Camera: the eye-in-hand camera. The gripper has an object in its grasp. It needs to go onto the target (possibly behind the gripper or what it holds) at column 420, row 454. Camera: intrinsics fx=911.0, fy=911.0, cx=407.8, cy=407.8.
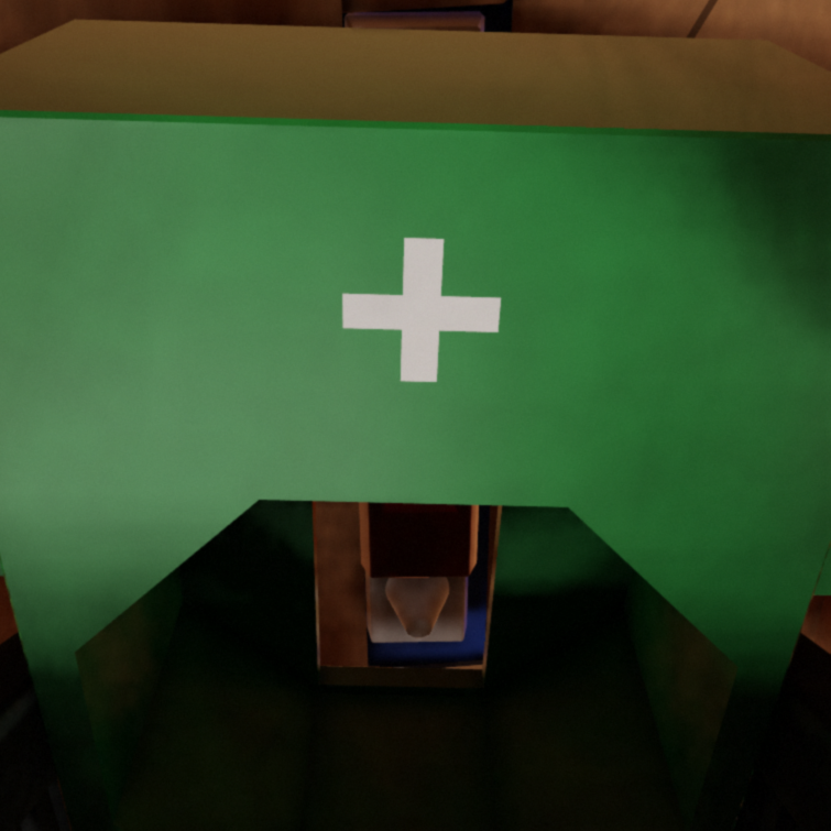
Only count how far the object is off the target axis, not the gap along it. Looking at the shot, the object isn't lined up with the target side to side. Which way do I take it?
Right
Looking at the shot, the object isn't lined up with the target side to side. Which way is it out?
Left
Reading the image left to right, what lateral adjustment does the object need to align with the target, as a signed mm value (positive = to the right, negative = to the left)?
+1.9 mm
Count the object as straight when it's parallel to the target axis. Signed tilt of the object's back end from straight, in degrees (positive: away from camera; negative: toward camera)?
+3°
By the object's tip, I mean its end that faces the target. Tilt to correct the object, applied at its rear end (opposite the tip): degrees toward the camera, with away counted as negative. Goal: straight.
3°
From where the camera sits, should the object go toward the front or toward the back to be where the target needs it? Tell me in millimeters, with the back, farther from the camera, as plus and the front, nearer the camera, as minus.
+3.8 mm
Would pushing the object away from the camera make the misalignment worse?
No
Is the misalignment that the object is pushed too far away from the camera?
No
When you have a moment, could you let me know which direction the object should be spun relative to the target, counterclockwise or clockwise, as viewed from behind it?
Counterclockwise
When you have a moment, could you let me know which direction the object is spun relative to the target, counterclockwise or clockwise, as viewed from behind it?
Clockwise
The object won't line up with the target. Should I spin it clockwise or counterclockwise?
Spin it 2° counterclockwise.
